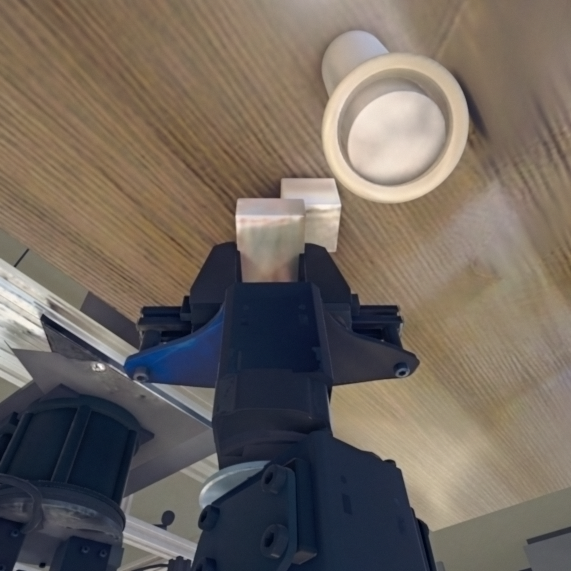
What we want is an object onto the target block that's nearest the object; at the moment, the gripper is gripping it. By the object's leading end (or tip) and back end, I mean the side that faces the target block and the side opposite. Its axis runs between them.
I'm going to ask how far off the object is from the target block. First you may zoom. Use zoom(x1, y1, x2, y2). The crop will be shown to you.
zoom(140, 150, 390, 400)
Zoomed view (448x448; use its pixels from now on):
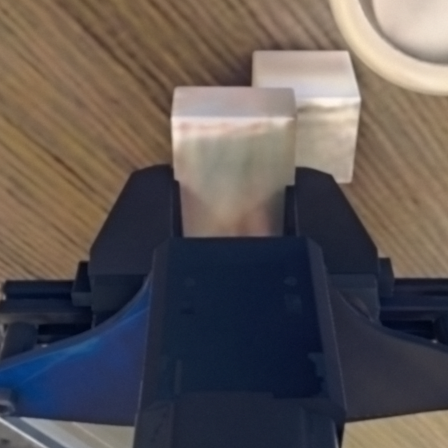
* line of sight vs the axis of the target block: 33°
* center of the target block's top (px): [305, 143]
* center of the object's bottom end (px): [234, 187]
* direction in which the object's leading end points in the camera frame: [-0.03, -0.63, 0.78]
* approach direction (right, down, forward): [-0.03, -0.63, 0.77]
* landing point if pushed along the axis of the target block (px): [233, 150]
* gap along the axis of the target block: 18 mm
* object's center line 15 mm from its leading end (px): [234, 221]
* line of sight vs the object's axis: 35°
